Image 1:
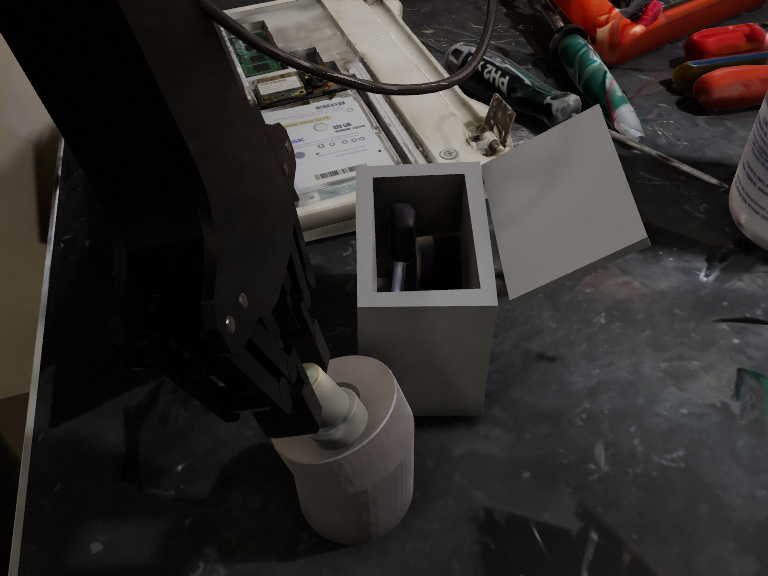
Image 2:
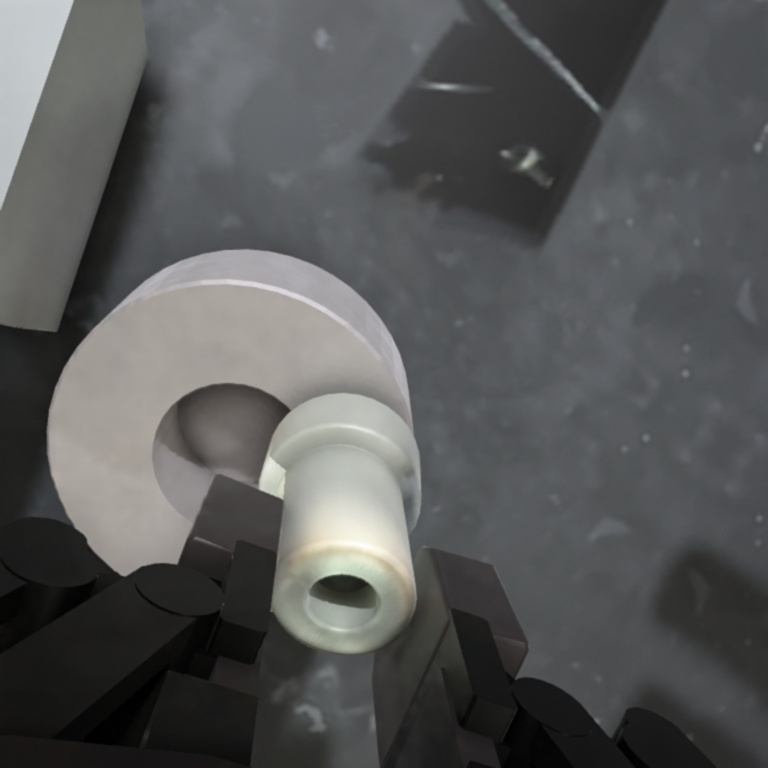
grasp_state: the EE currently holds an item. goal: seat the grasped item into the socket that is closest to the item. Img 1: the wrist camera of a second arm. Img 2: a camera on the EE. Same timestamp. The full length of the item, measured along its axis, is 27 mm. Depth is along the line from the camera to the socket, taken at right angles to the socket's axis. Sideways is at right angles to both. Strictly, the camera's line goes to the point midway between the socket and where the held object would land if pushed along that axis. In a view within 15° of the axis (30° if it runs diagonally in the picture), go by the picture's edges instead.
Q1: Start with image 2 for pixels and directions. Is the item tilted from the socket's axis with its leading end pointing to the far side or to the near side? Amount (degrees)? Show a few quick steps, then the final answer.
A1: Leading end at [343, 463]
20 mm back along its center line: [333, 549]
If it were straight, that would be at [338, 541]
The difference has a component of 9.5 px to the far side
At about 8.03 px/mm, that's 9.5 / 8.03 = 1.2 mm
Its rear end leans asin(1.2 / 20) = 3° that way, so its leading end points to the near side
Answer: near side, 3°
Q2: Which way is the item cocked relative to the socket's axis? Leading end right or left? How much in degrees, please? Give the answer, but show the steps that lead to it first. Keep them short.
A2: Leading end at [343, 463]
20 mm back along its center line: [333, 549]
If it were straight, that would be at [338, 541]
The difference has a component of 3.6 px left
At about 9.09 px/mm, that's 3.6 / 9.09 = 0.4 mm
Its rear end leans asin(0.4 / 20) = 1° that way, so its leading end points right
Answer: right, 1°
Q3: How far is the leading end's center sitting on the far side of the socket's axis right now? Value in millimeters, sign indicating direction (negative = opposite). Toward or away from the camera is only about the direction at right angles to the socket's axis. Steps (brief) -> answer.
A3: Image 2: leading end at [343, 463], socket at [231, 460]
Image 1: leading end at [340, 426], socket at [331, 405]
Let g be the gap along the axis, d the offset away from image 2's camera, and s the offset to the right in image 2
s ≈ 14.6 mm
In image 2 it looks -4.2 mm out along the axis: 0.44 g + 0.89 d - 0.12 s = -4.2
In image 1 it looks -7.8 mm out along the axis: 0.75 g + 0.22 d - 0.62 s = -7.8
Solving: g = 2.9 mm, d = -4.2 mm
Answer: -4.2
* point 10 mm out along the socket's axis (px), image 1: [320, 386]
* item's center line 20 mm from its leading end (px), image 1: [313, 387]
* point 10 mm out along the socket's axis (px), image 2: [219, 494]
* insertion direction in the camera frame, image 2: [-0.02, -0.34, 0.94]
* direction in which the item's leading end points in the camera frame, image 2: [0.02, -0.39, 0.92]
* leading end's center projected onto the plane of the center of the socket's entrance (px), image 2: [344, 454]
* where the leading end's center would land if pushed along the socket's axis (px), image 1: [344, 431]
